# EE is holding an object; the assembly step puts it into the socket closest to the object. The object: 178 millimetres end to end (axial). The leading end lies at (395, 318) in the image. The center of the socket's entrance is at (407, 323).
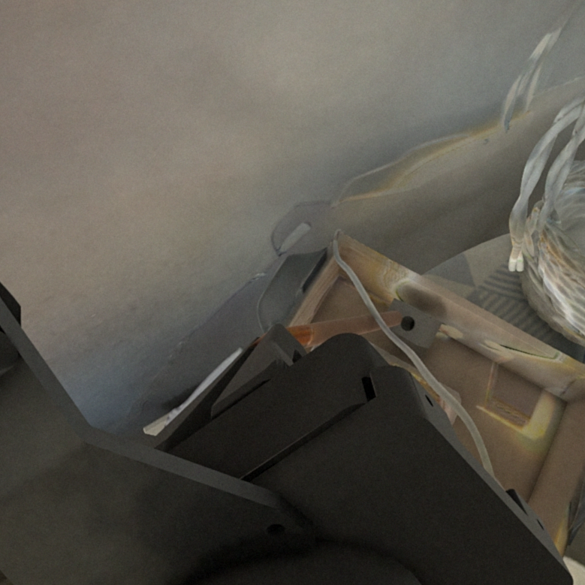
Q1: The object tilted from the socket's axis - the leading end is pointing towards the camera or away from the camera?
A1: away

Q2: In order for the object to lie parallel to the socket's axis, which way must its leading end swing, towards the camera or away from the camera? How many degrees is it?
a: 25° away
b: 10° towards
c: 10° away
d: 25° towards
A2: b

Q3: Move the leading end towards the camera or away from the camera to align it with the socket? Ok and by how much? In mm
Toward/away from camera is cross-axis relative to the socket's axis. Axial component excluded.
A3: 3.4 mm away

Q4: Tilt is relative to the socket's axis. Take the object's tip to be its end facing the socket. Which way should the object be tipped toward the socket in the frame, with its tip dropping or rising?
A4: dropping

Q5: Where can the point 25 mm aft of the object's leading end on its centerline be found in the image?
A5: (383, 320)

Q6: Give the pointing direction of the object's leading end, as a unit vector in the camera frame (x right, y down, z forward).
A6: [0.39, 0.07, 0.92]

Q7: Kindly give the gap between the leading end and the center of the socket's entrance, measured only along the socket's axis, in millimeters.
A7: 30.3

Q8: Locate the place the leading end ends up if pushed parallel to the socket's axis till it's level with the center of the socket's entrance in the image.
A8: (412, 323)

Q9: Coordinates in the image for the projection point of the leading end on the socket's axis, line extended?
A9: (390, 317)
